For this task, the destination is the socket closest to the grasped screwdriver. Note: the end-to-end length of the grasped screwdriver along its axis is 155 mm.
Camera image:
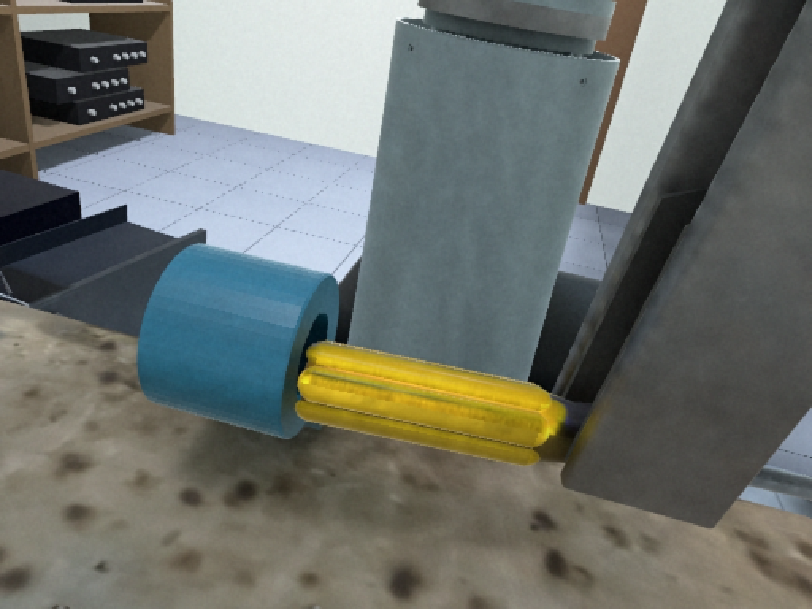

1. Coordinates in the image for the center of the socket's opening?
(313, 356)
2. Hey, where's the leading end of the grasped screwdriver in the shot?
(303, 377)
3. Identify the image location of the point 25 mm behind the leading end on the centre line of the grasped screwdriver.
(423, 402)
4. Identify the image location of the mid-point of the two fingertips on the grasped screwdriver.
(624, 456)
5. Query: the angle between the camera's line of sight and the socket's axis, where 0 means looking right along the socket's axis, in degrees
76
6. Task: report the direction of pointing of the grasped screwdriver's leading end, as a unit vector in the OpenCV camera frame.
[-0.98, -0.21, 0.00]
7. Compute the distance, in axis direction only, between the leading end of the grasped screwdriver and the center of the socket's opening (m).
0.002
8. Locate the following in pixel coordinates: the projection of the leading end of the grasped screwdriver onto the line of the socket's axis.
(319, 357)
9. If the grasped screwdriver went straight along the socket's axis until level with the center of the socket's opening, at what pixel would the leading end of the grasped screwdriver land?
(296, 375)
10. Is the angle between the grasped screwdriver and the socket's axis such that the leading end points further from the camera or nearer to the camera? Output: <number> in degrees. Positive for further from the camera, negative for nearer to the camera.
-6
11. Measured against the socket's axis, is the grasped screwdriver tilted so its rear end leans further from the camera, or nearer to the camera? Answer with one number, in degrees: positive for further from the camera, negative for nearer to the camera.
6
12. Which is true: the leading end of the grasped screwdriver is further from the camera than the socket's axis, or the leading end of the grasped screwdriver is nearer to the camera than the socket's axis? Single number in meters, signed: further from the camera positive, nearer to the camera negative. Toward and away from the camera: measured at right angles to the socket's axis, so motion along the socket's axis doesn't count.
-0.009
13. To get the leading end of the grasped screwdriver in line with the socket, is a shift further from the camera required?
yes
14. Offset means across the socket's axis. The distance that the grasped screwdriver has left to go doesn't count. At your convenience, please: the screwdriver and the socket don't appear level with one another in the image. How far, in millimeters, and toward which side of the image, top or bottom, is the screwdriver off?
Toward the bottom, 5 mm
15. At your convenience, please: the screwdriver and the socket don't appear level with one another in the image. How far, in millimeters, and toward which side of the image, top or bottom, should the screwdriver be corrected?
Toward the top, 5 mm
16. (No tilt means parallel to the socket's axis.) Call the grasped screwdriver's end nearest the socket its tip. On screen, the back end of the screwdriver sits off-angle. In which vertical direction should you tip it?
Down
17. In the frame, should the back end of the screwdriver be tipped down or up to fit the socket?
down
